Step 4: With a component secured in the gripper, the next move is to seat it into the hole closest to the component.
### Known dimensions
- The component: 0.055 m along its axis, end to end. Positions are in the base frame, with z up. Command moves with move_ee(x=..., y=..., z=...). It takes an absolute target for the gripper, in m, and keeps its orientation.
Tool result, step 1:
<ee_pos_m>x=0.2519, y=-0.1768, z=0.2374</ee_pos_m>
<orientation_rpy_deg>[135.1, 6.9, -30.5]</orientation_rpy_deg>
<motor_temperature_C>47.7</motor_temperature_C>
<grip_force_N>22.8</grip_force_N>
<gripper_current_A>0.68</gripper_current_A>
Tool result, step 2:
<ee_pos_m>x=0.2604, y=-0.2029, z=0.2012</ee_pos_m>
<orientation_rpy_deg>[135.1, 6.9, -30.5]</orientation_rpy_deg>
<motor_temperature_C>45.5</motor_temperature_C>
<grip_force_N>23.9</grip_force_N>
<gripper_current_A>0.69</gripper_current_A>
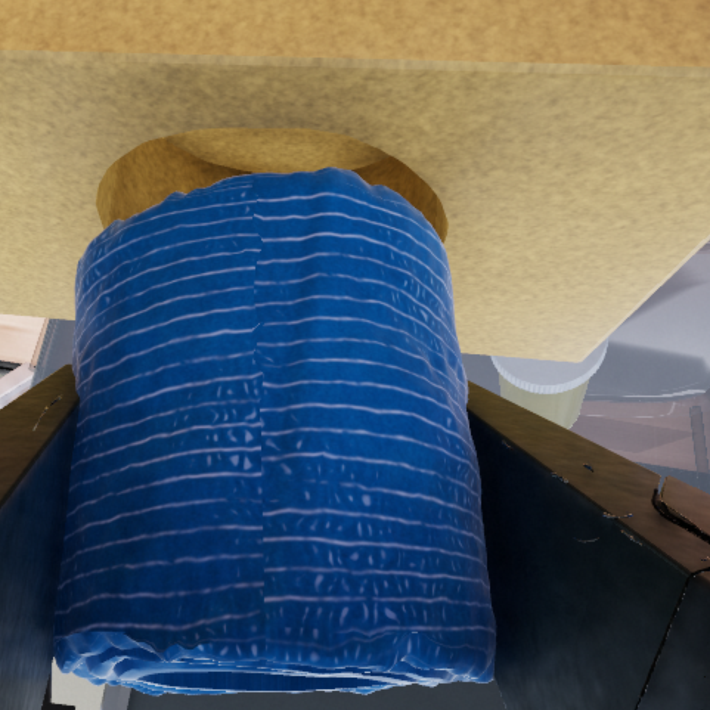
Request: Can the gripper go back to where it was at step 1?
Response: move_ee(x=0.2519, y=-0.1768, z=0.2374)
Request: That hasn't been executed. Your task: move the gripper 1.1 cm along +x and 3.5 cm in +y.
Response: move_ee(x=0.2714, y=-0.1679, z=0.2012)
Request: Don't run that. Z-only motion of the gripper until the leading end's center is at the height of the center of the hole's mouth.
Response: move_ee(x=0.2604, y=-0.2029, z=0.1920)
